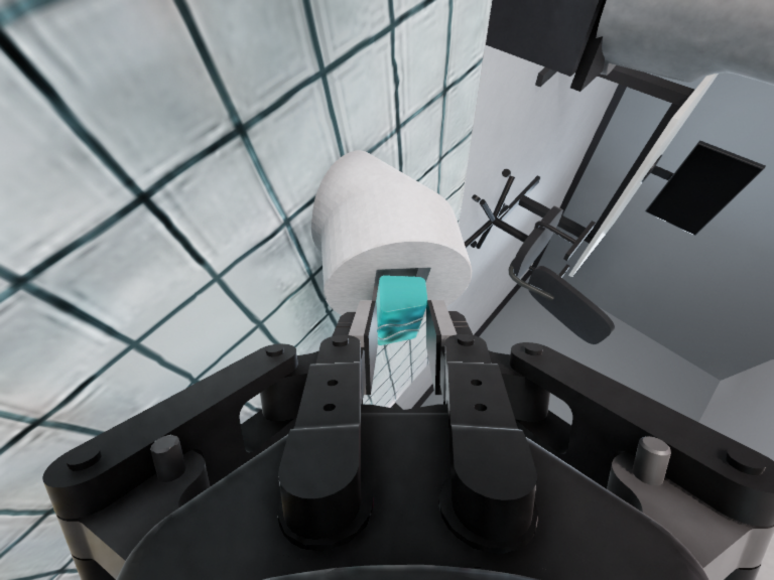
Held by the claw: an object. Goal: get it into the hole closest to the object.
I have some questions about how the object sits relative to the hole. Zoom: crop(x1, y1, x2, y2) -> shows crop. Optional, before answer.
crop(340, 240, 450, 350)
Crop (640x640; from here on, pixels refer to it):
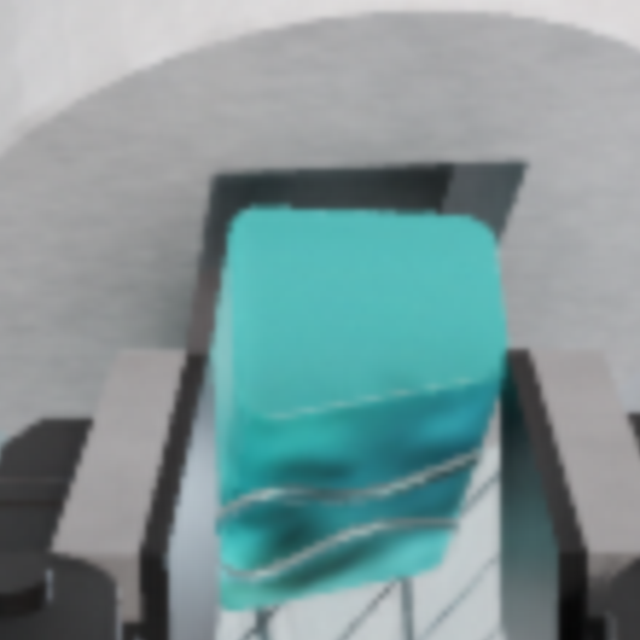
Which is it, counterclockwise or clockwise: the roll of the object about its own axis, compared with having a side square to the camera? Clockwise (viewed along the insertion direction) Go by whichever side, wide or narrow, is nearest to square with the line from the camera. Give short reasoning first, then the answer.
Across its leading end, its midline runs from (215, 314) to (458, 322)
Square to the camera, that would run from (215, 326) to (460, 310)
So it's rolled about 10° clockwise
Answer: Clockwise
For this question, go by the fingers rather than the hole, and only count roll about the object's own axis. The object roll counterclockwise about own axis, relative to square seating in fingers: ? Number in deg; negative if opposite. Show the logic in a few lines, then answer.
Across its leading end, its midline runs from (215, 314) to (458, 322)
Square in the fingers, that would run from (215, 324) to (460, 312)
So it's rolled about 8° clockwise
Answer: -8
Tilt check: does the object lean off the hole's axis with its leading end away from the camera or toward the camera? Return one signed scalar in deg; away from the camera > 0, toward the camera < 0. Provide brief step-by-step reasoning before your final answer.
Leading end at (337, 318)
20 mm back along its center line: (352, 536)
If it were straight, that would be at (378, 542)
The difference has a component of 8.7 px toward the camera
At about 5.91 px/mm, that's 8.7 / 5.91 = 1.5 mm
Its tail end leans asin(1.5 / 20) = 4° that way, so its leading end points away from the camera
Answer: 4
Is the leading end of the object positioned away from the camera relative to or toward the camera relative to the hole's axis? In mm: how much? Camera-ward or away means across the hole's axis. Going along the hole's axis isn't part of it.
1.6 mm away
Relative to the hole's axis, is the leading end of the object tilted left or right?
Right
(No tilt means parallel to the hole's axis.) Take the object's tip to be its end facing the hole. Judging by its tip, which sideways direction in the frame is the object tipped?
Right
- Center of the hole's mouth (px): (342, 286)
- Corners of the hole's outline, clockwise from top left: (212, 172), (529, 159), (451, 382), (178, 398)
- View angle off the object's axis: 54°
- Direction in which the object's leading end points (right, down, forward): [-0.04, -0.80, 0.60]
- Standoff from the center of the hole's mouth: 1.8 mm
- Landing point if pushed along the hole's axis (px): (334, 299)
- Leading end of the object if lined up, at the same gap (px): (346, 306)
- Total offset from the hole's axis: 1.8 mm
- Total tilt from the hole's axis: 7°
